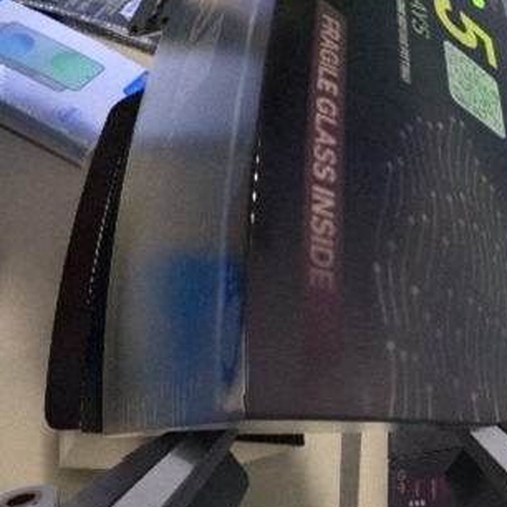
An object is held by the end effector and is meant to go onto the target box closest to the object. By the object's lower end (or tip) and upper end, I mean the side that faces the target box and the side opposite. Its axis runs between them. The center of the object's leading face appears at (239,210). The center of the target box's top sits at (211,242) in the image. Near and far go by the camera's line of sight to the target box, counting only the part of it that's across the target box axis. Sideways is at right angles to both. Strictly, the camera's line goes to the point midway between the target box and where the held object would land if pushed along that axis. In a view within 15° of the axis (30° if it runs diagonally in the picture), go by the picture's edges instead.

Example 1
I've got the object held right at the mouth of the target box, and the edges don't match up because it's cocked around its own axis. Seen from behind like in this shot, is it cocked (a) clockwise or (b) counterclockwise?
b

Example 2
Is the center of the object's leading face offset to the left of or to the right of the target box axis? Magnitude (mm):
left, 0.4 mm

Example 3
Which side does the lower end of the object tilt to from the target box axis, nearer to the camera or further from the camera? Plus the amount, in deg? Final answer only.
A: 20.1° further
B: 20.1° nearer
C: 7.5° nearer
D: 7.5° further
D

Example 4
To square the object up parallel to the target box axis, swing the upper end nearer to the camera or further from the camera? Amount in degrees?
further, 7.5°

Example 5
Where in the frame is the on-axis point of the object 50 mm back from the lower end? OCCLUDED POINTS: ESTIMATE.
(318,150)

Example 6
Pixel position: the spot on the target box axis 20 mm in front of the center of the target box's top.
(233,218)

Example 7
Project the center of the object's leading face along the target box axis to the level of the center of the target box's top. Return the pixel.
(211,241)

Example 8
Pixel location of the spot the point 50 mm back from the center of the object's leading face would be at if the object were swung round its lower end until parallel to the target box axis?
(319,134)

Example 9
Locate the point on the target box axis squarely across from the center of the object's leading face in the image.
(240,211)
